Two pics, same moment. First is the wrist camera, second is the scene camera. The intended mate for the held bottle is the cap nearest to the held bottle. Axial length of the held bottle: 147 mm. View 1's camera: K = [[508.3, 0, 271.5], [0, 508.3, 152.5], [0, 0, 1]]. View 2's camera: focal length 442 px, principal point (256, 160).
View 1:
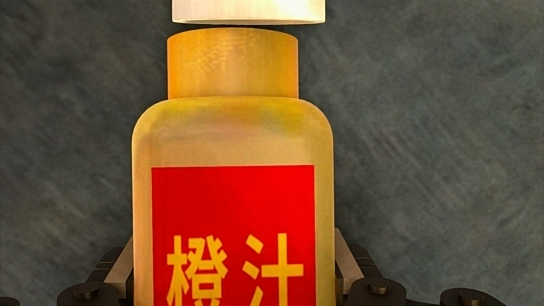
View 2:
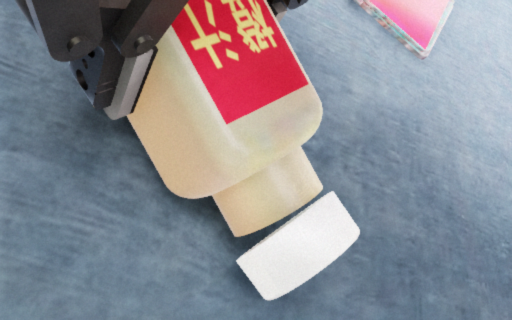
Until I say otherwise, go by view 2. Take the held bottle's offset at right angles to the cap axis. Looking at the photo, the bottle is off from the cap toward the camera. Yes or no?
No
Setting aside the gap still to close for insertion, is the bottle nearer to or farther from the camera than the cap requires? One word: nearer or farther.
farther
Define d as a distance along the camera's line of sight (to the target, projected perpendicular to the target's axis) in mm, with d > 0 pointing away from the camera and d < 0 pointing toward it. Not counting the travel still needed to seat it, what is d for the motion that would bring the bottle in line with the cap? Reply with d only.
-6
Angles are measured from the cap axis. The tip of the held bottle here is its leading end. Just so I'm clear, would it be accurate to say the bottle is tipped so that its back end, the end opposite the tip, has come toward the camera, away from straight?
Yes
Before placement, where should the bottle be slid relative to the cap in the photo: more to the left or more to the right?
It should be slid more to the left.
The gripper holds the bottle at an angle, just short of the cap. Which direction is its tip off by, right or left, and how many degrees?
Left, 7 degrees
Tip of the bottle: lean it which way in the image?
Right
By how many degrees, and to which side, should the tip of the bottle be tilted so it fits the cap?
7° to the right
